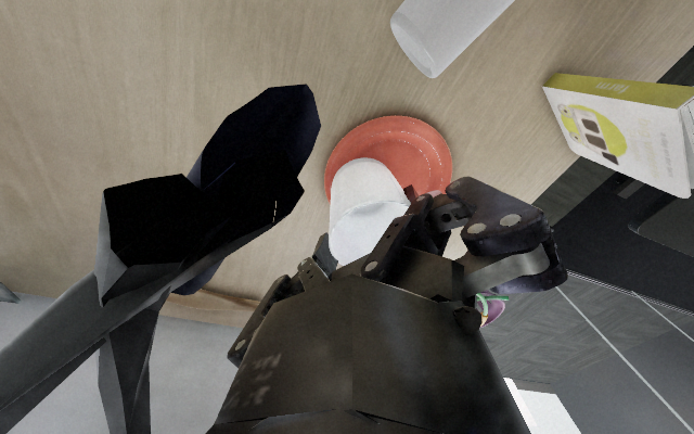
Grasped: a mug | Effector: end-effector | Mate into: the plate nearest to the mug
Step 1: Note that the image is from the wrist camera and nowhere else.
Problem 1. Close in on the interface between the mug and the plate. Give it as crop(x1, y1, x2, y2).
crop(240, 40, 540, 340)
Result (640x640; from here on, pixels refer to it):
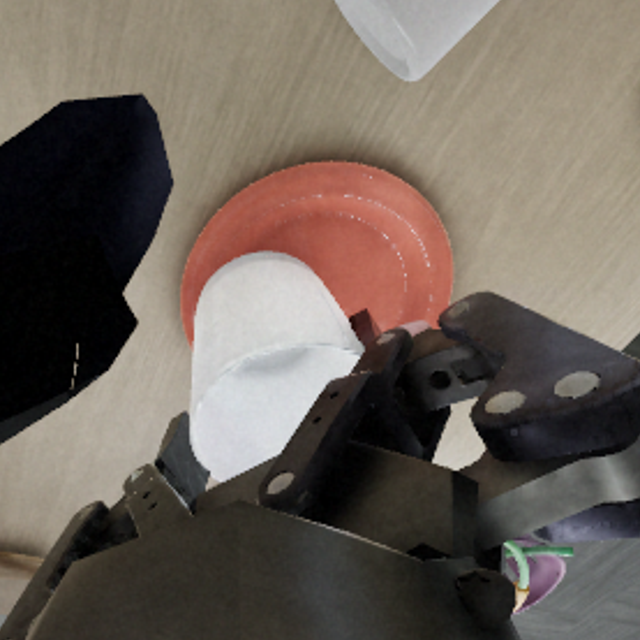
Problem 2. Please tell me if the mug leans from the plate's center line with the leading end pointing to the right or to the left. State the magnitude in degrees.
1.1° left
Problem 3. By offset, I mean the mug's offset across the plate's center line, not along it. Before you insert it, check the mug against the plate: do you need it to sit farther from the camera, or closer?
Farther
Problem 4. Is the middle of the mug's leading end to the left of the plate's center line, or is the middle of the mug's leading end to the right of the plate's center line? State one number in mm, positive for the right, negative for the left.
-27.1
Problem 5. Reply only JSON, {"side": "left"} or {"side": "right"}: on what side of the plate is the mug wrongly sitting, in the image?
{"side": "left"}
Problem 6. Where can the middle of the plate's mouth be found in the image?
(318, 311)
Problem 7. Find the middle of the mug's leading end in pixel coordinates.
(261, 313)
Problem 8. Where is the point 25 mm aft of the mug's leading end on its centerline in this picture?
(267, 341)
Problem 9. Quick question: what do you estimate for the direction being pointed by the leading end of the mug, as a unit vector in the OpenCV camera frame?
[-0.07, -0.59, 0.80]
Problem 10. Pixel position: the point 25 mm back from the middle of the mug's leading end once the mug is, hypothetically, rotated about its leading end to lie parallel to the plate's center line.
(266, 340)
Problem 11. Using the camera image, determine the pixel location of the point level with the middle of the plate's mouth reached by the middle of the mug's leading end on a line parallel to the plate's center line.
(260, 310)
